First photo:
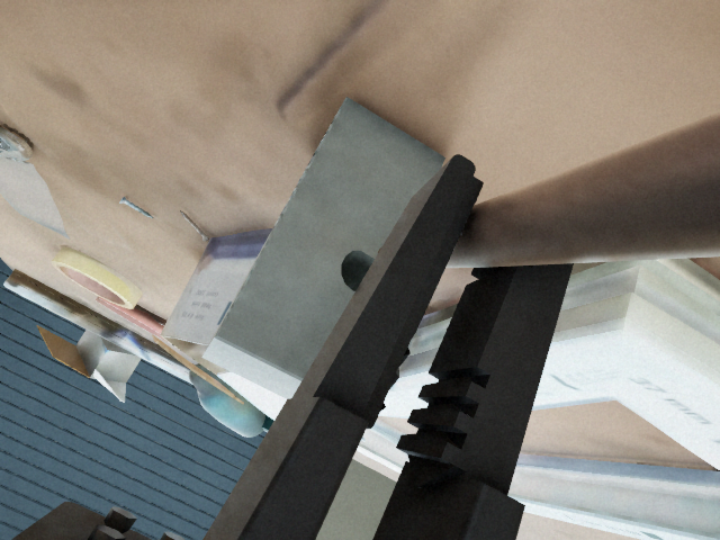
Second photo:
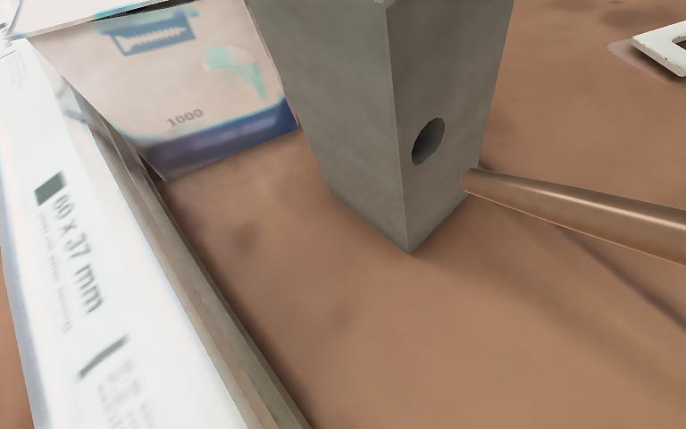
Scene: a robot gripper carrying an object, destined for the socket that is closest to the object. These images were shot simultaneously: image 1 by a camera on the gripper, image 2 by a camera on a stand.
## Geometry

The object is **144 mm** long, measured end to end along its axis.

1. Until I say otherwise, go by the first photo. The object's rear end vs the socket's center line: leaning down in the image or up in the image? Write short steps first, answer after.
Leading end at [386, 255]
50 mm back along its center line: [437, 244]
If it were straight, that would be at [480, 185]
The difference has a component of 60.9 px down in the image
At about 4.77 px/mm, that's 60.9 / 4.77 = 12.8 mm
Its rear end leans asin(12.8 / 50) = 15° that way, so its leading end points up in the image
=> down
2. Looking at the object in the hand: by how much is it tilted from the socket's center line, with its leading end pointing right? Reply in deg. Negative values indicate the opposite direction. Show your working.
Leading end at [386, 255]
50 mm back along its center line: [437, 244]
If it were straight, that would be at [480, 185]
The difference has a component of 40.4 px left
At about 4.55 px/mm, that's 40.4 / 4.55 = 8.9 mm
Its rear end leans asin(8.9 / 50) = 10° that way, so its leading end points right
=> 10
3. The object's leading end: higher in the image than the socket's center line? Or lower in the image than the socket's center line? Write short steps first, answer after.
Leading end at [386, 255], socket at [360, 271]
Gap along the axis ≈ 12.4 mm
Pushed straight in, it lands at [370, 267]
Its miss has a component of 5.1 px up in the image
Scale that way ≈ 3.18 px/mm
Offset = 5.1 / 3.18 = 1.6 mm
=> higher
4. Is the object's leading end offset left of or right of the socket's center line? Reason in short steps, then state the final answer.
Leading end at [386, 255], socket at [360, 271]
Gap along the axis ≈ 12.4 mm
Pushed straight in, it lands at [370, 267]
Its miss has a component of 10.1 px right
Scale that way ≈ 3.12 px/mm
Offset = 10.1 / 3.12 = 3.2 mm
=> right
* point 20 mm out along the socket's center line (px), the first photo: [385, 252]
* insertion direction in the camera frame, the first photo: [-0.33, 0.26, 0.91]
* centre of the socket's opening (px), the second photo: [428, 141]
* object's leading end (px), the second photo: [463, 178]
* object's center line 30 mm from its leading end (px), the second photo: [623, 221]
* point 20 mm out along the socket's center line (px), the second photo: [501, 180]
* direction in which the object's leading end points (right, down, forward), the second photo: [-0.60, -0.32, 0.73]
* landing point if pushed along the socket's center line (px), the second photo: [422, 154]
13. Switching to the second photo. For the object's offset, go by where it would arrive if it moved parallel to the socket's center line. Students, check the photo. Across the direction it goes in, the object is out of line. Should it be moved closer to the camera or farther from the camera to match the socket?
Closer
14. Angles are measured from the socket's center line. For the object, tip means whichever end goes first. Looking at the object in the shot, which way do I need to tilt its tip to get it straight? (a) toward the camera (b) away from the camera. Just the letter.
a
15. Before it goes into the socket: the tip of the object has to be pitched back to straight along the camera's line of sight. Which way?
Toward the lens
